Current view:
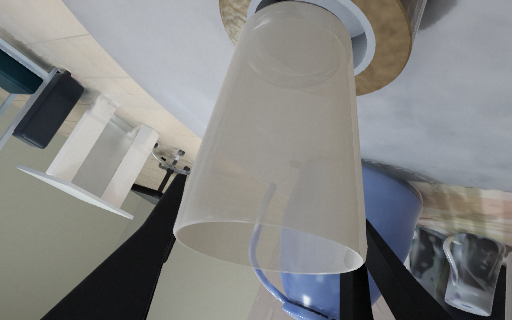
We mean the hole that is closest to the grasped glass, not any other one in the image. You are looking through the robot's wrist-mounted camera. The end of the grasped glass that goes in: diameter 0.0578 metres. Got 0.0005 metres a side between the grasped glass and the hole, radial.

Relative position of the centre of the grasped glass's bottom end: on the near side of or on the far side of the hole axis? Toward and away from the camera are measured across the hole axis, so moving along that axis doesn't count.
near side
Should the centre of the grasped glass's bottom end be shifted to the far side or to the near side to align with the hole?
far side
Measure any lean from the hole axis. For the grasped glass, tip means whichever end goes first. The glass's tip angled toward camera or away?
away
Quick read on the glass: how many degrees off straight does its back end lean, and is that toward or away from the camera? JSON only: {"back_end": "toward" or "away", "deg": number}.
{"back_end": "toward", "deg": 8}
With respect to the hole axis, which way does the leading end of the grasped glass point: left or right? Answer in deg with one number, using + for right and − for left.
-12
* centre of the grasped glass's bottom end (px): (294, 45)
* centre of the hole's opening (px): (307, 38)
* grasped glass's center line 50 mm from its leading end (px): (283, 132)
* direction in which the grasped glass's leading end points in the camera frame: [0.15, -0.88, 0.45]
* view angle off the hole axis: 50 deg
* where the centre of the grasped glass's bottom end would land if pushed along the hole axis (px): (301, 31)
